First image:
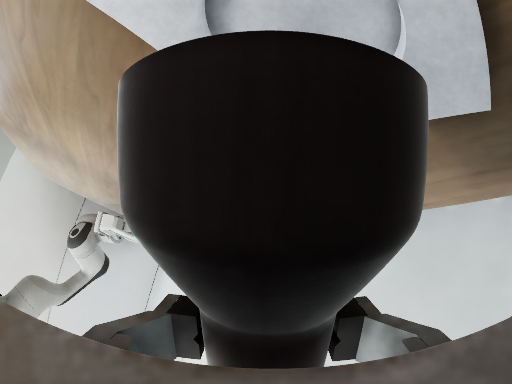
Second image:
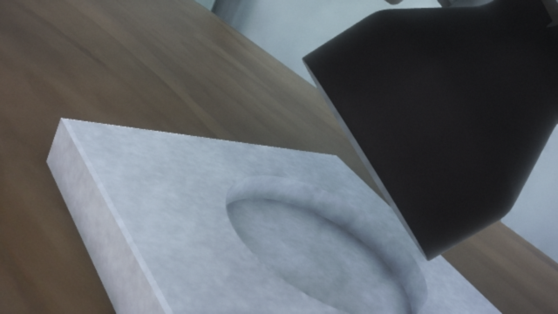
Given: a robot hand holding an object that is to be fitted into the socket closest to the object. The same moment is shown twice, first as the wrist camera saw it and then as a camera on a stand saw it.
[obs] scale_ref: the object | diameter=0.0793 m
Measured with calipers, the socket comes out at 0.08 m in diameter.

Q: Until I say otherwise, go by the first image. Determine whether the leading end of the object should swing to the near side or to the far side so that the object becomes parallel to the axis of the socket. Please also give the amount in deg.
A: Far side, 31 deg

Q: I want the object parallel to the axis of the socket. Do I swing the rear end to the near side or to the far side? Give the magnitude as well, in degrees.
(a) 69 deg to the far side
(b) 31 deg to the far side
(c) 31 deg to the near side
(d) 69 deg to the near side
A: c

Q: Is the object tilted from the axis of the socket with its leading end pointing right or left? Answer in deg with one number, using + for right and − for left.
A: -16
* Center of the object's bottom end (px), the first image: (272, 93)
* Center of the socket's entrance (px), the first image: (295, 40)
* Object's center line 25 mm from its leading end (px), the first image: (271, 184)
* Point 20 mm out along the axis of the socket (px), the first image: (284, 73)
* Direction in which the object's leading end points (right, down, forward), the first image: [0.01, -0.98, -0.18]
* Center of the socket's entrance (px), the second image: (328, 239)
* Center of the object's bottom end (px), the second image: (363, 158)
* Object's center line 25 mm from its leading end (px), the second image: (427, 119)
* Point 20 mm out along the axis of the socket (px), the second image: (354, 194)
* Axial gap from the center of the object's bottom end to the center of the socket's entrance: 33 mm
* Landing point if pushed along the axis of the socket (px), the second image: (319, 236)
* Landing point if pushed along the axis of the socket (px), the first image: (293, 32)
